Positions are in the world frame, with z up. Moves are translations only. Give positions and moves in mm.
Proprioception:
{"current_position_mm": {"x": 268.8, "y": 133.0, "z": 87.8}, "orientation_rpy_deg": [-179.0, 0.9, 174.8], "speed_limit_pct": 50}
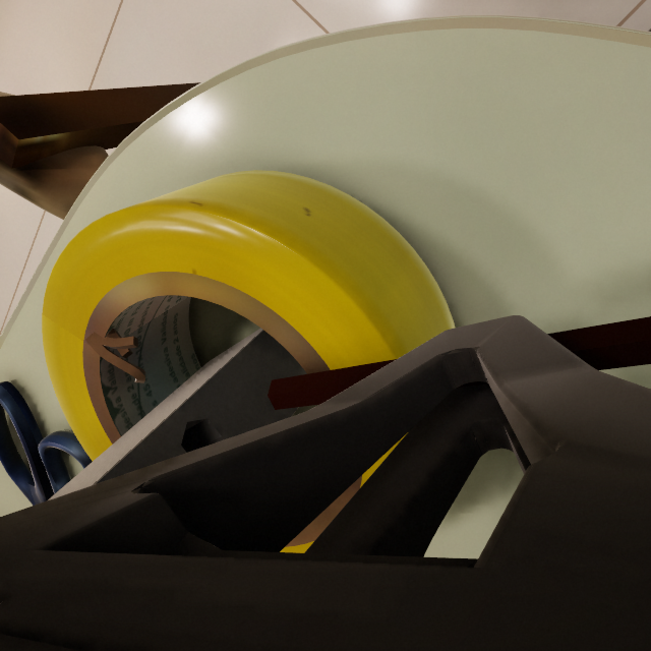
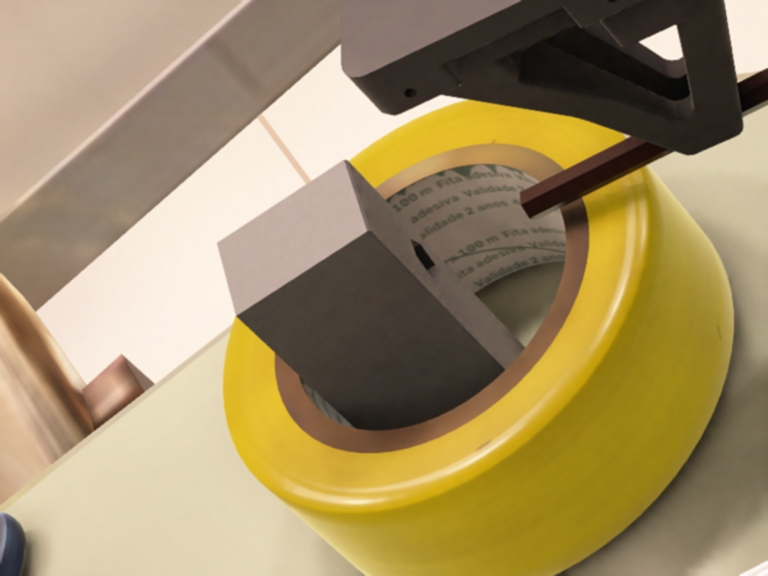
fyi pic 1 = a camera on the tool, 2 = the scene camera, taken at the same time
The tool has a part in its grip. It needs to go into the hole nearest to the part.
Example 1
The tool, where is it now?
{"x": 268.8, "y": 133.0, "z": 87.8}

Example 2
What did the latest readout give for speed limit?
50%
